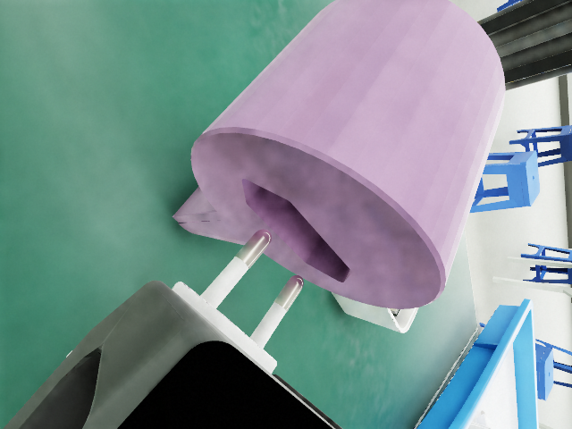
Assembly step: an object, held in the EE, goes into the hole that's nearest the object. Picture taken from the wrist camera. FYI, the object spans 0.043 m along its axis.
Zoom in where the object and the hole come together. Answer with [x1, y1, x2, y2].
[170, 140, 410, 380]
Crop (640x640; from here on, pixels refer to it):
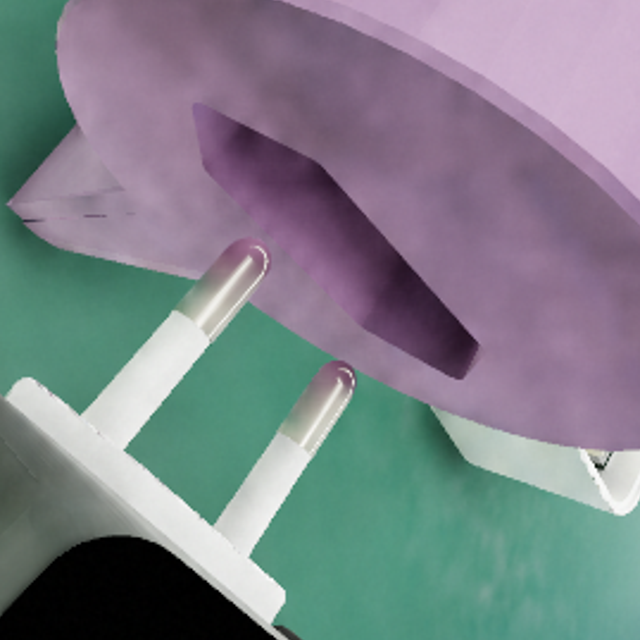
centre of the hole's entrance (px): (343, 260)
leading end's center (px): (308, 308)
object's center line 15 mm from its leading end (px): (201, 452)
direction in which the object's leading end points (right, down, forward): [0.57, -0.71, 0.42]
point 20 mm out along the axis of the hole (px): (202, 491)
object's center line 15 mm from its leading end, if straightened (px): (213, 461)
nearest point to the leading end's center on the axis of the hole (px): (329, 284)
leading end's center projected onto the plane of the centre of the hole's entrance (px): (321, 286)
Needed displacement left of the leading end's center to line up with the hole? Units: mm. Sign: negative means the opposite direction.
0
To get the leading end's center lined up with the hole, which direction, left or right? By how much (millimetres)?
0 mm
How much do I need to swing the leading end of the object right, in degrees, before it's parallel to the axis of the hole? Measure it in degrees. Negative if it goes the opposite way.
-5
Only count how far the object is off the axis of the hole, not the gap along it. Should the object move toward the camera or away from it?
toward
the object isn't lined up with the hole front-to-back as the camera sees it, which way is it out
back, away from the camera
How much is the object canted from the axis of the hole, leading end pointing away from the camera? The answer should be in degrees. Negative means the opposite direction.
1
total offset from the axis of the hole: 9 mm
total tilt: 5°
